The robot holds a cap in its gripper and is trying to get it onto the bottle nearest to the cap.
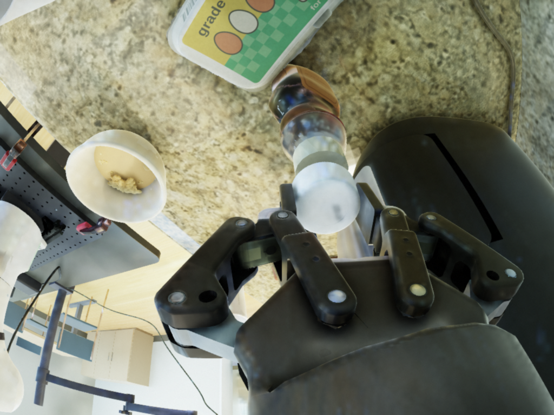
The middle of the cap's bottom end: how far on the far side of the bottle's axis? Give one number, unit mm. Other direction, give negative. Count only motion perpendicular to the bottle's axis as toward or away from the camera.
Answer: 3.2

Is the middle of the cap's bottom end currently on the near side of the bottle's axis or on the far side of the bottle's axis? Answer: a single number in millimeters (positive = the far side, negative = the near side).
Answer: 3.2

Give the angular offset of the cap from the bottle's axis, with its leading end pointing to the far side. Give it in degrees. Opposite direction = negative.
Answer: 15

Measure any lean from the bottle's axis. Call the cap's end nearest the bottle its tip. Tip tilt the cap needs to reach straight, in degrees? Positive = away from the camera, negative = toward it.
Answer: -15°

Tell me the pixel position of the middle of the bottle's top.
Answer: (322, 172)

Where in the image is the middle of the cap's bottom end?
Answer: (323, 191)

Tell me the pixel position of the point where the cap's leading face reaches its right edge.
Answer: (354, 183)

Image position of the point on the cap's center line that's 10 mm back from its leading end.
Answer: (325, 200)

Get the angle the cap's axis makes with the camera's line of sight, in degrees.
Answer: 32°

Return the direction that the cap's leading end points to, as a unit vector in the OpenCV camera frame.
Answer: [0.01, -0.55, 0.83]

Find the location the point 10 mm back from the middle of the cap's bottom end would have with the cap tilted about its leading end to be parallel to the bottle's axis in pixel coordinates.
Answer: (325, 203)

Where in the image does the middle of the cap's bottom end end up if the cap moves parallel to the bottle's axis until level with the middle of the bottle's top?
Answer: (319, 176)
